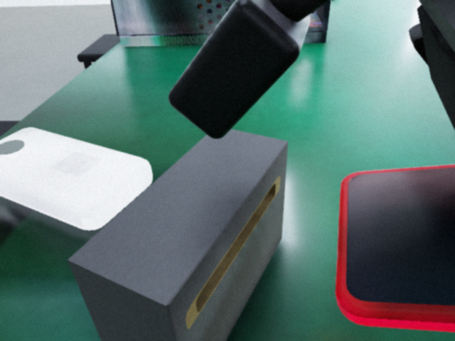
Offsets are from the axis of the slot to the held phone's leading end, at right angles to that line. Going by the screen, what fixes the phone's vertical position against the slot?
Bring it lower
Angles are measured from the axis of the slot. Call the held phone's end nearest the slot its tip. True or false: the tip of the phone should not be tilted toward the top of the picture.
False
